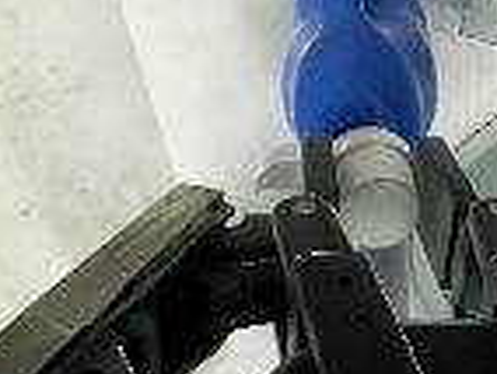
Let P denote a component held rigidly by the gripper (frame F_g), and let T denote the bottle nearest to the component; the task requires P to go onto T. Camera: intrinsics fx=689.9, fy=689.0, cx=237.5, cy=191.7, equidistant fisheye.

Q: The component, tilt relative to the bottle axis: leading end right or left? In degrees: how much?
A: left, 7.8°
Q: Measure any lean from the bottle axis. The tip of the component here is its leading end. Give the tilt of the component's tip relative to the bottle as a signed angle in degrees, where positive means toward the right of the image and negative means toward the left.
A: -7.8°
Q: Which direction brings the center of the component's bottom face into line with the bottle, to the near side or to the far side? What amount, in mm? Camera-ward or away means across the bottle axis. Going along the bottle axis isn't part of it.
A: far side, 0.7 mm
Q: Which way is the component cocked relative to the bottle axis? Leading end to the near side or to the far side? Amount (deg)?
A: far side, 2.3°
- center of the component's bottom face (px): (367, 170)
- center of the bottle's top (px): (356, 148)
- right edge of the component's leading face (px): (413, 170)
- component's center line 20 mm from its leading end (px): (377, 207)
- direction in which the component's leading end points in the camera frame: [0.05, -0.46, 0.89]
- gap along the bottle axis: 13.9 mm
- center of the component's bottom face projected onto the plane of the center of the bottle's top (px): (367, 147)
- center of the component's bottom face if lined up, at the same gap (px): (354, 172)
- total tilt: 8.1°
